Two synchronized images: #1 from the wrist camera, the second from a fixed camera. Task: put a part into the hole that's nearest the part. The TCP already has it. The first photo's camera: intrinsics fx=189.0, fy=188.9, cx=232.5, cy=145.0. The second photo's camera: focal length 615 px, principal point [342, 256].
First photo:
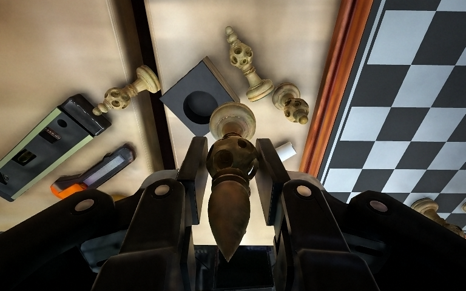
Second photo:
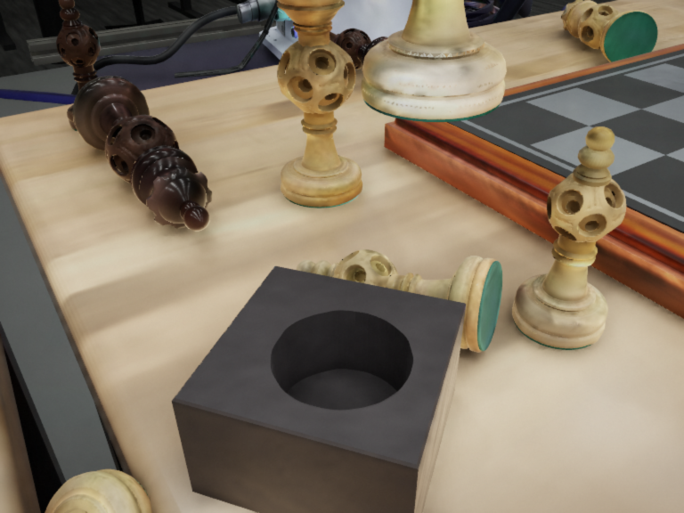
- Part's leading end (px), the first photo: [232, 122]
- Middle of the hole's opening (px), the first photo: [200, 108]
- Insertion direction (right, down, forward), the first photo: [0.00, -0.53, 0.85]
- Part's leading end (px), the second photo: [430, 97]
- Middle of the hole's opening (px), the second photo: [341, 355]
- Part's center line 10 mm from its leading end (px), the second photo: [433, 50]
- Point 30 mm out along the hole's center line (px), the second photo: [340, 247]
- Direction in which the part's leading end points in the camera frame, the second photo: [0.01, 0.83, 0.55]
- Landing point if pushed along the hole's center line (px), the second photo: [416, 291]
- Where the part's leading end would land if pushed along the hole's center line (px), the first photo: [232, 98]

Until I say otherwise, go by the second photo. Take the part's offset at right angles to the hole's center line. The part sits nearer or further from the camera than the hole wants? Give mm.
Further, 26.1 mm.

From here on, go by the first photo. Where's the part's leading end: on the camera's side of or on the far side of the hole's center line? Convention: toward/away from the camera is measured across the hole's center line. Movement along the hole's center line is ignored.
Camera's side
